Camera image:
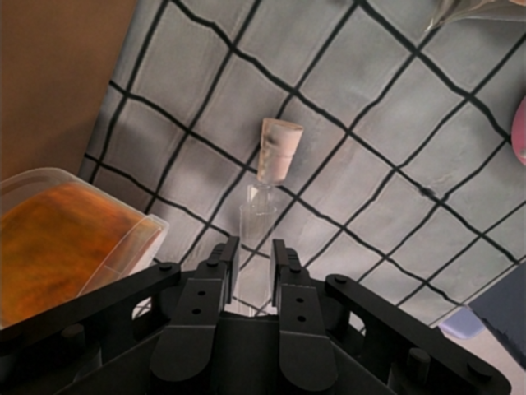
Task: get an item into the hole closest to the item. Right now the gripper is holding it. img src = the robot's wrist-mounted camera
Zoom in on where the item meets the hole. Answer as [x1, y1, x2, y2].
[210, 160, 320, 270]
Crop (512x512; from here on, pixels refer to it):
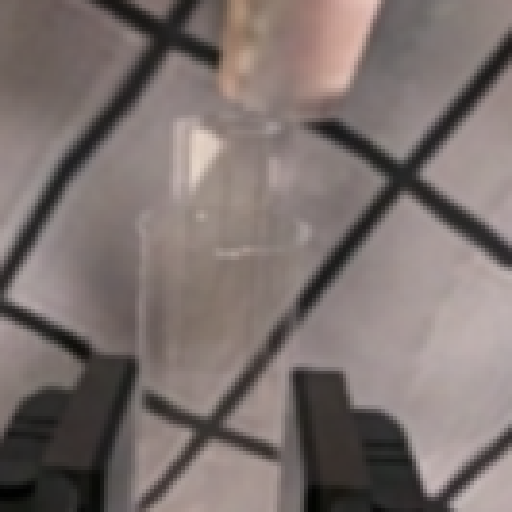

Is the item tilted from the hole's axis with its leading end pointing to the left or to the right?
Left

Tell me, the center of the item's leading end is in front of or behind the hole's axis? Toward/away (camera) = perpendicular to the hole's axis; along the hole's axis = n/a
In front

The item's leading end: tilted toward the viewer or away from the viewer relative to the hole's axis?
Away

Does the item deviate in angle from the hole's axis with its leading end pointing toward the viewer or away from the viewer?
Away
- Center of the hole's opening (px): [278, 97]
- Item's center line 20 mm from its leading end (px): [220, 284]
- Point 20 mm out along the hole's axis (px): [243, 243]
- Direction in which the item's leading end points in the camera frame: [0.06, -0.98, -0.21]
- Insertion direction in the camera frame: [0.21, -0.90, -0.39]
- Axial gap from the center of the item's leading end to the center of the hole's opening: 4 mm
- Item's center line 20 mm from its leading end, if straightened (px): [197, 269]
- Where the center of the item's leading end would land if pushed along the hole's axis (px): [236, 96]
